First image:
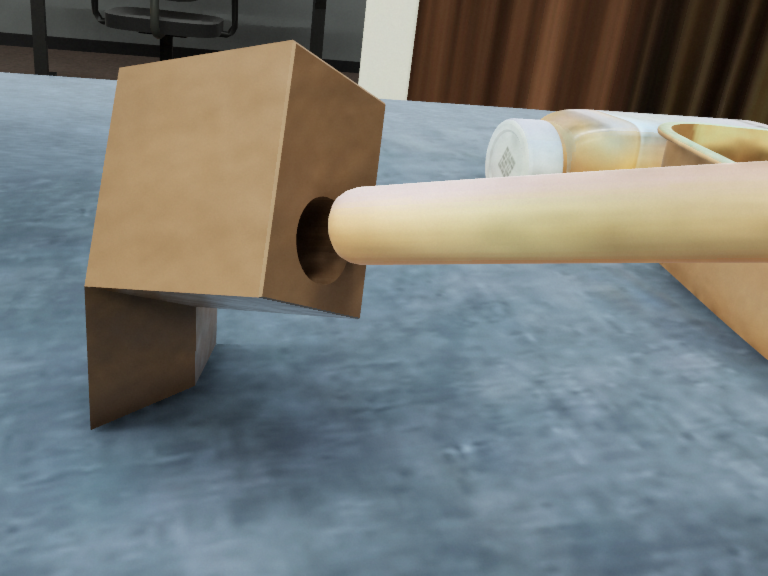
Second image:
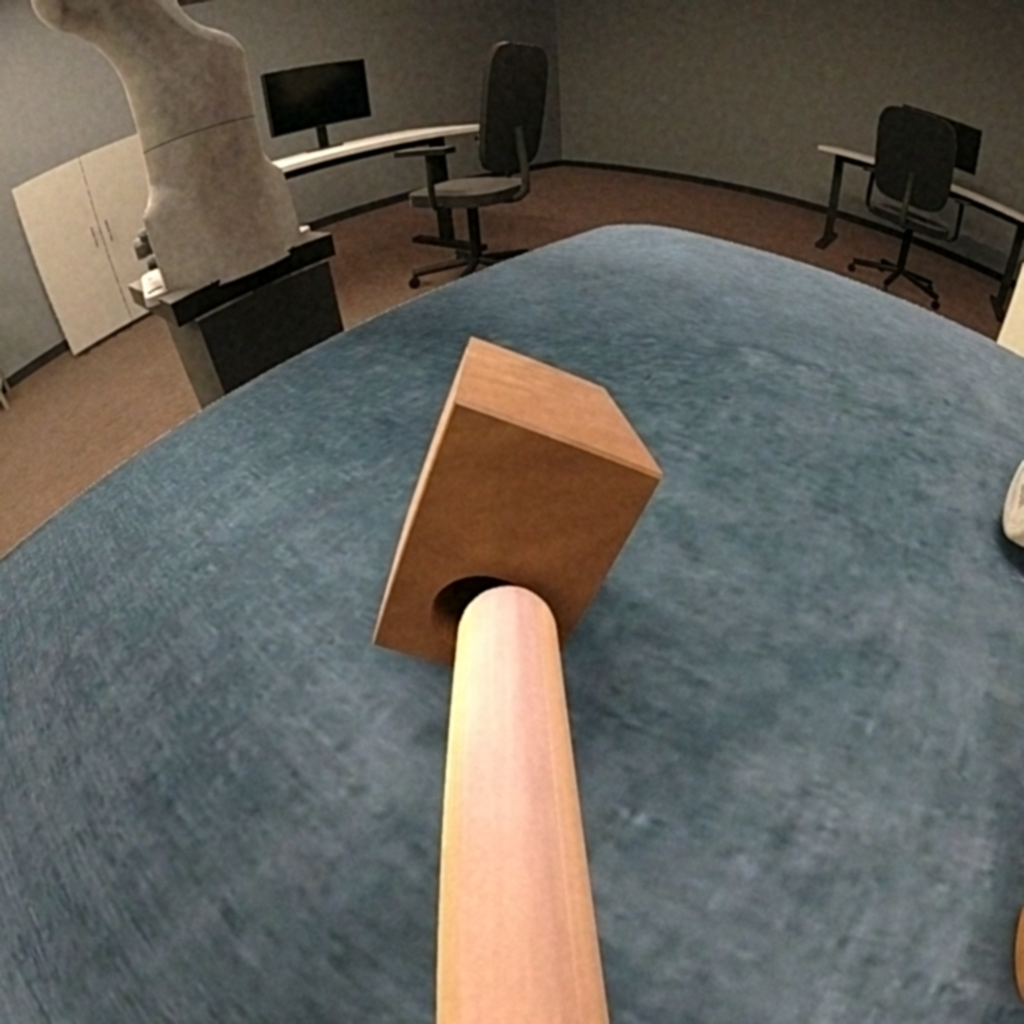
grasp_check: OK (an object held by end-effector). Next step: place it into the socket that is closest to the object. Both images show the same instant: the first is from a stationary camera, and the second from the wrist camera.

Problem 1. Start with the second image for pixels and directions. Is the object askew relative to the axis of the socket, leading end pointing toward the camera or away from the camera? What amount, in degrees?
1° away
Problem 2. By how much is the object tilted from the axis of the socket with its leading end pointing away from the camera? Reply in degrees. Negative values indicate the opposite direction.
1
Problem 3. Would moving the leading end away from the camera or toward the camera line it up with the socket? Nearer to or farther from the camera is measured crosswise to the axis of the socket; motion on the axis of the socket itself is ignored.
Away
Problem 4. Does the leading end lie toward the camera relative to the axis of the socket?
Yes
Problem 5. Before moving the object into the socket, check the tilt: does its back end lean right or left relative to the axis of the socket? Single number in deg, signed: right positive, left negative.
1
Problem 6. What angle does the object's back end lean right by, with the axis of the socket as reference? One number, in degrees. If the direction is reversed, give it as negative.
1
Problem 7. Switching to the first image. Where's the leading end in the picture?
[341, 226]
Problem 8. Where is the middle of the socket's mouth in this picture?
[324, 240]
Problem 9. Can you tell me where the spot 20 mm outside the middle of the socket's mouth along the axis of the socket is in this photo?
[413, 242]
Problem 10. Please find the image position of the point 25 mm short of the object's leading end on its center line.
[455, 223]
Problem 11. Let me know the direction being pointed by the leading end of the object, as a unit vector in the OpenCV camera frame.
[-0.85, -0.02, 0.52]
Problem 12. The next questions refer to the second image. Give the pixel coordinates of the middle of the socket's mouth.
[482, 617]
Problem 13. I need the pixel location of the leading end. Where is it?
[506, 613]
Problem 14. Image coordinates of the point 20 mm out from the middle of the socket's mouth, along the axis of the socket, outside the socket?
[480, 709]
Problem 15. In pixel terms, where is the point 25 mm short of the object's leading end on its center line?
[513, 733]
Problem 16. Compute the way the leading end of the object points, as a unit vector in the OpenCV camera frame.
[-0.04, -0.46, 0.89]
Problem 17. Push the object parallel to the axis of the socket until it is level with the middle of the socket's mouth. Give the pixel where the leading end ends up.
[506, 607]
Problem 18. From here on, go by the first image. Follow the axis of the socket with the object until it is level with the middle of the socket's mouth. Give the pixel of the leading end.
[335, 226]
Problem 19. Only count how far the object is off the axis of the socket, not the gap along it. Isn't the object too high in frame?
Yes
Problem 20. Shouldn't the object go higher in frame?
No
